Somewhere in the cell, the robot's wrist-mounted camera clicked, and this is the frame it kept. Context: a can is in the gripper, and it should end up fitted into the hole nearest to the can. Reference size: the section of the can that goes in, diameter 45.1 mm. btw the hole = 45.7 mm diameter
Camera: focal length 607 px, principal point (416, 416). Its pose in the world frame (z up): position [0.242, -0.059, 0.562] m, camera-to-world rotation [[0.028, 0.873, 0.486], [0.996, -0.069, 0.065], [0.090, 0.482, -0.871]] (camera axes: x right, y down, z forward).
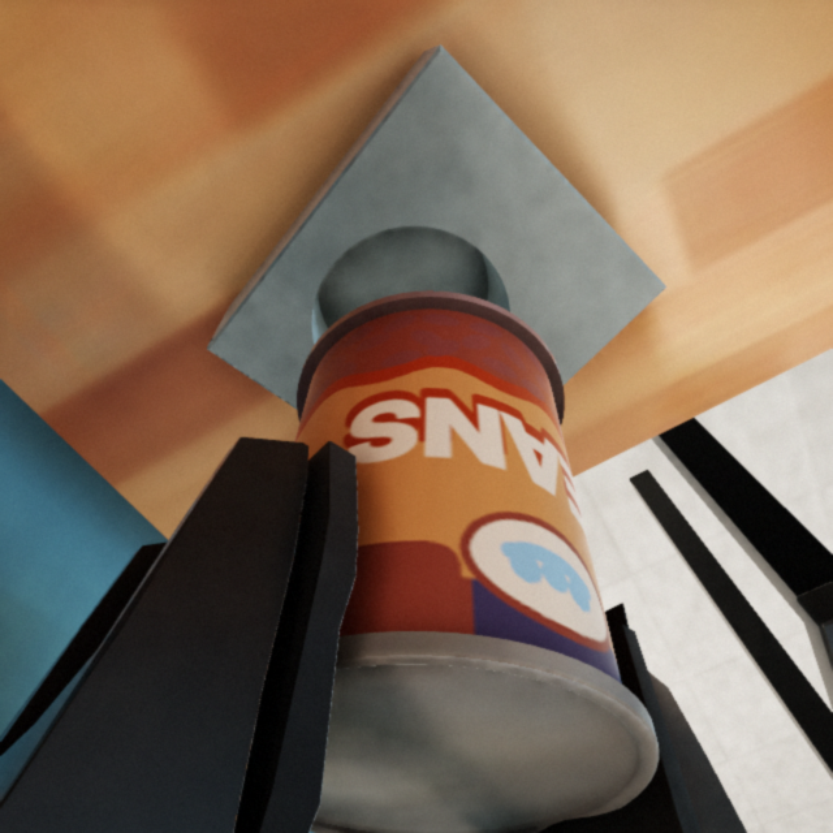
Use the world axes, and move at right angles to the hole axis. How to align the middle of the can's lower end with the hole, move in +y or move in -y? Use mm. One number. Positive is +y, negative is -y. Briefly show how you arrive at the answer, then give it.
Move right ≈ 0.3 mm, along [-0.19, 0.98, 0.00]
Move away from the camera ≈ 0.4 mm, along [0.98, 0.19, 0.00]
y: 0.3 × 0.98 + 0.4 × 0.19 = 0.4 mm
=> 0.4
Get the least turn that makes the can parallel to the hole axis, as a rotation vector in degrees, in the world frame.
[-7, -10, 0]
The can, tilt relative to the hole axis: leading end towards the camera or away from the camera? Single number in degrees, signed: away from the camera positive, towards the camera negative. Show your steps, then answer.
If it were straight, the can would be seen about 29° from end-on
It's seen about 39° from end-on
Its back end leans 39 - 29 = 10° away from the camera, so its leading end points towards the camera
=> -10
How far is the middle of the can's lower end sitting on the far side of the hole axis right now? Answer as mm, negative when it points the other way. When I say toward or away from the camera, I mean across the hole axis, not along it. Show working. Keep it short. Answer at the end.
Leading end at (429, 409), hole at (412, 328)
Gap along the axis ≈ 40.2 mm
Pushed straight in, it lands at (410, 326)
Its miss has a component of 1.7 px towards the camera
Scale that way ≈ 4.09 px/mm
Offset = 1.7 / 4.09 = 0.4 mm
=> -0.4
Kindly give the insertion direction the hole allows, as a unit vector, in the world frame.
[0.00, 0.00, -1.00]
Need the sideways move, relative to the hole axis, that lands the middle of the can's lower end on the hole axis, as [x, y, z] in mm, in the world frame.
[0.3, 0.4, 0.0]
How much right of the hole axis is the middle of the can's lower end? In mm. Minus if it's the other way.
-0.3
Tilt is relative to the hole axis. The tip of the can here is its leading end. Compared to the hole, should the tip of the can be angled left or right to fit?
Left.
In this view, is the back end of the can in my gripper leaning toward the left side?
Yes
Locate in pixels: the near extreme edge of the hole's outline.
(389, 229)
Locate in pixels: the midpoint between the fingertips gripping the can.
(431, 605)
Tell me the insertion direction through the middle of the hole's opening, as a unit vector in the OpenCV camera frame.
[-0.09, -0.48, 0.87]
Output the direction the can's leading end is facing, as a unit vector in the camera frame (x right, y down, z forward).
[0.03, -0.63, 0.77]
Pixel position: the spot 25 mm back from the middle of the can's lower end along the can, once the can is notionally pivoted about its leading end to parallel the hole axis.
(450, 495)
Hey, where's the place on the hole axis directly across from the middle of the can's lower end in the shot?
(432, 410)
